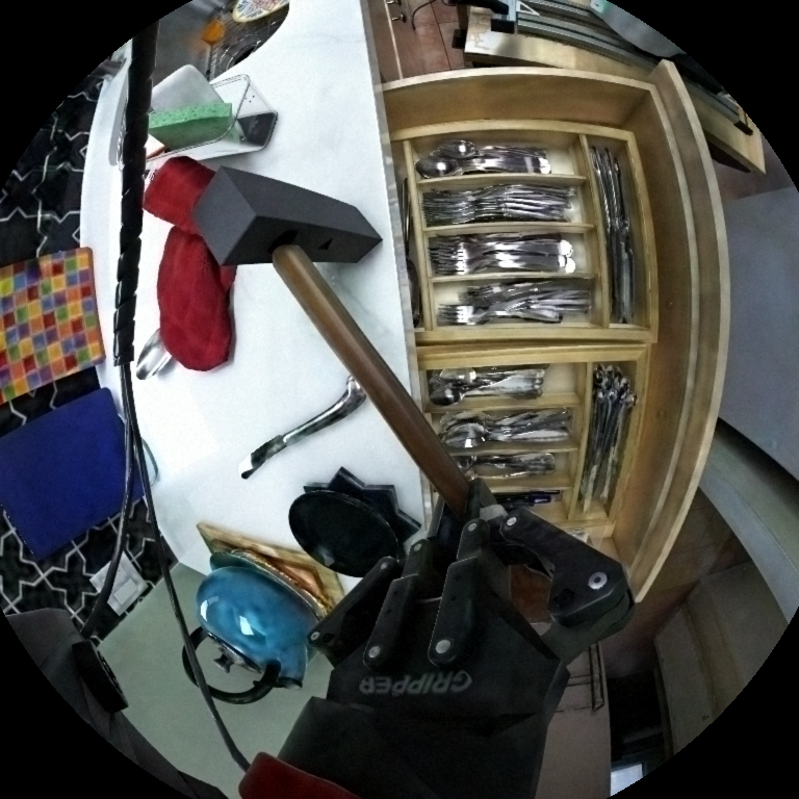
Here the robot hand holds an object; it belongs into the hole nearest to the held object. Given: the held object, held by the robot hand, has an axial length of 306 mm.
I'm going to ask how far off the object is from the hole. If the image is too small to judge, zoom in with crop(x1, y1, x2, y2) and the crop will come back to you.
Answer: crop(240, 200, 360, 320)
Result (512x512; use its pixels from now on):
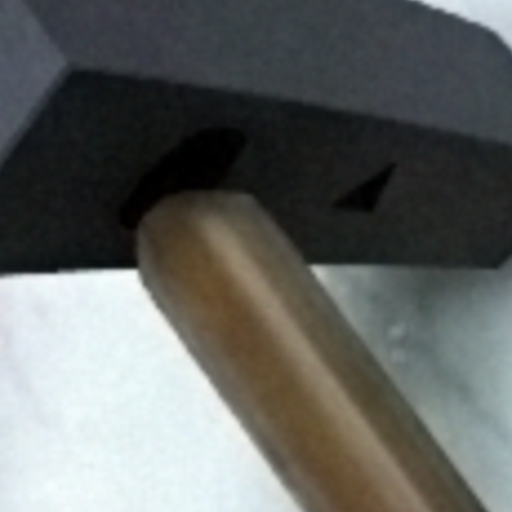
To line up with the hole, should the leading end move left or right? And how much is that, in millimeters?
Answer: 2.8 mm right
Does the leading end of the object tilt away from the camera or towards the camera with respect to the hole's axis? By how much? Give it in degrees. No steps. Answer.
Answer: 1 deg towards
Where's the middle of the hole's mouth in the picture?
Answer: (182, 179)
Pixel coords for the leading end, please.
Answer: (179, 216)
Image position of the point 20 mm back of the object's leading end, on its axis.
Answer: (268, 338)
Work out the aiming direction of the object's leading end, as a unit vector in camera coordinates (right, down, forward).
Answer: [-0.58, -0.80, -0.16]
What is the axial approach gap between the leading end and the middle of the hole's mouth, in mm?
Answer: 2.6
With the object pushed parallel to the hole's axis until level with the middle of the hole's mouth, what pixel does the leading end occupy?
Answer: (168, 201)
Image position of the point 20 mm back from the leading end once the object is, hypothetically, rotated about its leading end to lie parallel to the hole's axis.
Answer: (267, 336)
